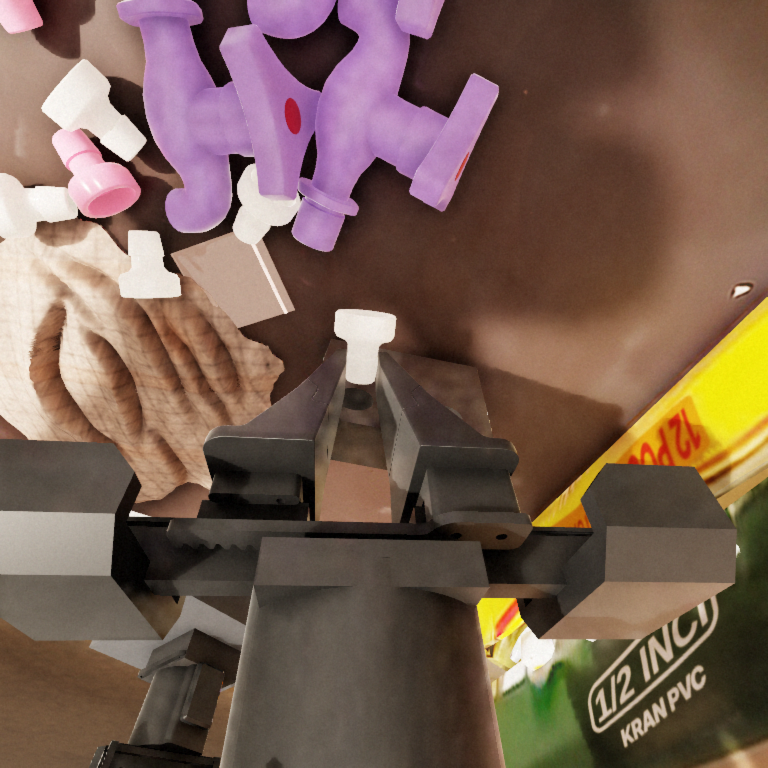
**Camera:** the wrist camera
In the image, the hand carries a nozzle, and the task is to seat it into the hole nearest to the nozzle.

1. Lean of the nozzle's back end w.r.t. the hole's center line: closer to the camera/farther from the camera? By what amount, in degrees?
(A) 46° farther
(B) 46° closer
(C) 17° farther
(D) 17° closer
C
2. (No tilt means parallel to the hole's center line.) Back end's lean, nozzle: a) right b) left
b
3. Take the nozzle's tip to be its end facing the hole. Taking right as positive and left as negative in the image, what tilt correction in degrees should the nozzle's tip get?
-5°
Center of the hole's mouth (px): (354, 398)
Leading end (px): (360, 380)
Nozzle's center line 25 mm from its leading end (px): (365, 321)
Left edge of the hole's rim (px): (335, 395)
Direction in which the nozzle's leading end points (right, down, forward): [-0.10, 0.96, 0.27]
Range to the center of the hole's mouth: 18.4 cm
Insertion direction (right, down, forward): [-0.18, 0.83, 0.53]
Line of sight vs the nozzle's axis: 74°
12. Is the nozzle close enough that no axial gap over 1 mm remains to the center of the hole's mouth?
No
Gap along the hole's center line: 9.4 mm
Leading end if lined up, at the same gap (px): (358, 380)
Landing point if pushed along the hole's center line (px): (356, 398)
